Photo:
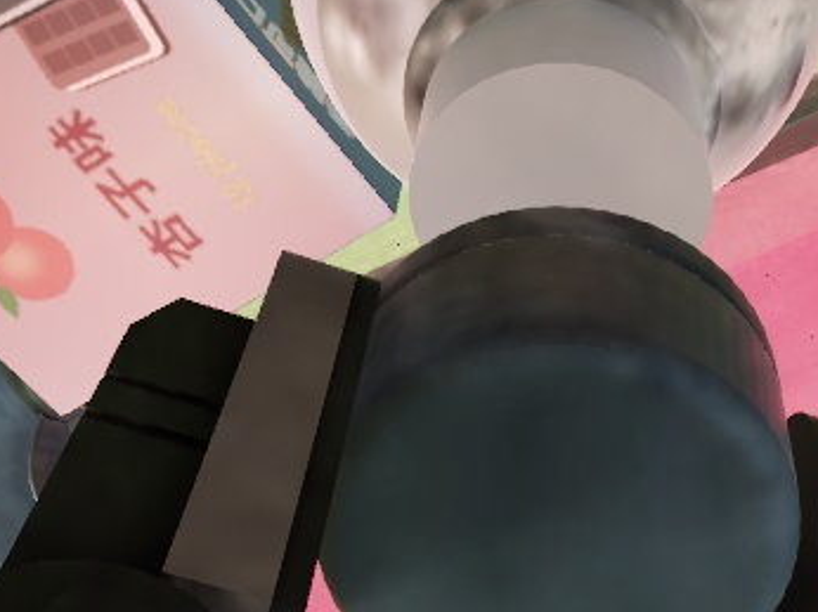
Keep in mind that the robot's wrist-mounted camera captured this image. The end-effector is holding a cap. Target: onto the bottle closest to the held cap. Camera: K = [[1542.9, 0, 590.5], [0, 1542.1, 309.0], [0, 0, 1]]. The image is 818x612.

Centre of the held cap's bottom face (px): [557, 401]
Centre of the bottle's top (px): [560, 203]
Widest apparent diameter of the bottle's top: 304 px
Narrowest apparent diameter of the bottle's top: 267 px
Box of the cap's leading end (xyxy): [336, 202, 776, 574]
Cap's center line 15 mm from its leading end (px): [558, 527]
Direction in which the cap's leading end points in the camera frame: [-0.02, -0.48, 0.87]
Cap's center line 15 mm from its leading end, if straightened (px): [555, 540]
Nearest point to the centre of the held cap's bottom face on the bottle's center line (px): [558, 402]
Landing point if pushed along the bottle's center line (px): [560, 202]
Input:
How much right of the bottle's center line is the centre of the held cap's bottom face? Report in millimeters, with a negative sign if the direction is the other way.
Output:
0
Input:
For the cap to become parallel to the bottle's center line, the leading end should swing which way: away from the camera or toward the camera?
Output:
Toward
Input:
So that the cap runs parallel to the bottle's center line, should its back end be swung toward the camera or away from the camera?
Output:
Away
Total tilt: 4°
